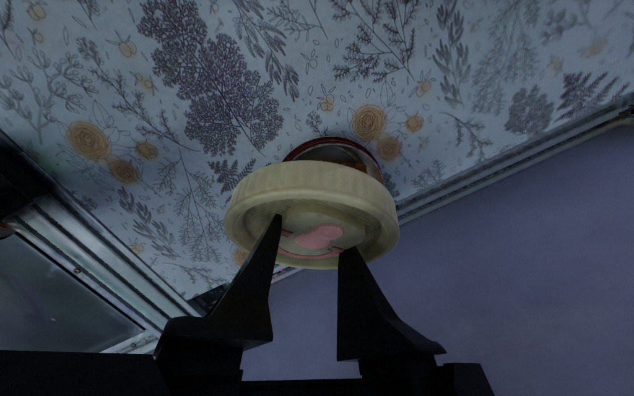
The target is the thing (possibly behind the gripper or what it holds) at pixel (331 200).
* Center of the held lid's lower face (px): (312,218)
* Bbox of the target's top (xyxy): [274, 143, 386, 247]
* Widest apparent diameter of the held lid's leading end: 163 px
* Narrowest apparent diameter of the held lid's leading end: 88 px
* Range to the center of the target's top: 19.0 cm
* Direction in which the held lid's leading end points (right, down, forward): [0.05, -0.80, 0.60]
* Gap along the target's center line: 42.7 mm
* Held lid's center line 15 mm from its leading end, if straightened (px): (314,228)
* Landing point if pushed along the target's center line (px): (310,198)

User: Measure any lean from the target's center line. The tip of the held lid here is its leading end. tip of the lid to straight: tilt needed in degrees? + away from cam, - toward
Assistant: +29°

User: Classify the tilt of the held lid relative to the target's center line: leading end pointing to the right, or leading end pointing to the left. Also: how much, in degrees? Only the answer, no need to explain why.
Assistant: 14° right

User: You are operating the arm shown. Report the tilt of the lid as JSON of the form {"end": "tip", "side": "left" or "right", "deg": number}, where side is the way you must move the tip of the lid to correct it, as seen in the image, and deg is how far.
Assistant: {"end": "tip", "side": "left", "deg": 14}

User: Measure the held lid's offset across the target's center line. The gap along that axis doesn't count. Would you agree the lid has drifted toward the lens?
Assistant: Yes

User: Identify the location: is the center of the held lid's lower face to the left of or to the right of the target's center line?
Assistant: Left

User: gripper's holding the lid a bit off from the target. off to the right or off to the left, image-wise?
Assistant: to the left
